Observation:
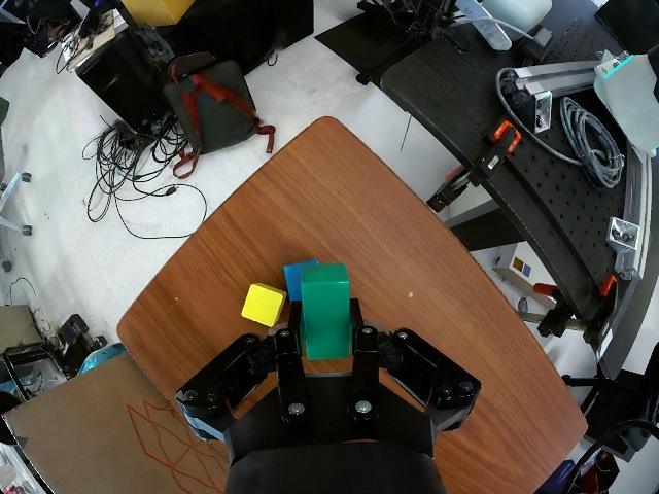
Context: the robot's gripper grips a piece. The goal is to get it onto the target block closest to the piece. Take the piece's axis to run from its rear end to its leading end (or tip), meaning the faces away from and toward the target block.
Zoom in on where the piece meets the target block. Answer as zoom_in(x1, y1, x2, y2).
zoom_in(250, 220, 390, 360)
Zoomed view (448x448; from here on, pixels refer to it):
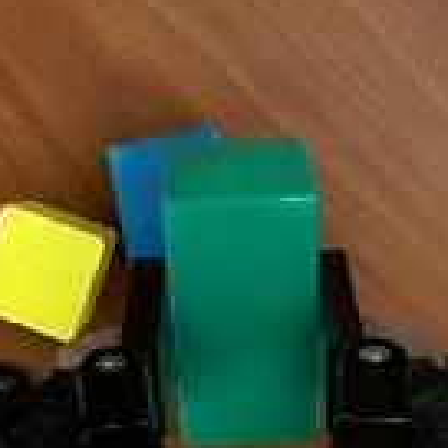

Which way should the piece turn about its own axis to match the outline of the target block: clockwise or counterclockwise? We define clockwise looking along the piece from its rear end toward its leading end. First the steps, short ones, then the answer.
Across its leading end, its midline runs from (176, 262) to (305, 257)
Matched to the target block, that would run from (178, 271) to (304, 248)
So it's rolled about 10° clockwise
Final answer: Counterclockwise

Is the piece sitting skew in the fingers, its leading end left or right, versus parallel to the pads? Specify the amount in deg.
0°

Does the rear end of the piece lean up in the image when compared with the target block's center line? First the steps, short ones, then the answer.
Leading end at (240, 260)
20 mm back along its center line: (242, 308)
If it were straight, that would be at (241, 270)
The difference has a component of 39.2 px down in the image
At about 4.83 px/mm, that's 39.2 / 4.83 = 8.1 mm
Its rear end leans asin(8.1 / 20) = 24° that way, so its leading end points up in the image
Final answer: No

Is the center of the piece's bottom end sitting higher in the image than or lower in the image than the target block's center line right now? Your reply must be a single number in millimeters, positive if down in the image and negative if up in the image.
-0.4

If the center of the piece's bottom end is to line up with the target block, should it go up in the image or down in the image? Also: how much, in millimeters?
0.4 mm down
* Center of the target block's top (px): (184, 252)
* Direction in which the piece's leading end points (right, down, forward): [-0.03, -0.32, 0.95]

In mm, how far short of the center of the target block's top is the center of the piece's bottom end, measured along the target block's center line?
Can't tell exactly from nearly end-on: roughly 14 to 37 mm. A side view would help.
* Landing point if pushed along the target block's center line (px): (240, 251)
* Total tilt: 24°
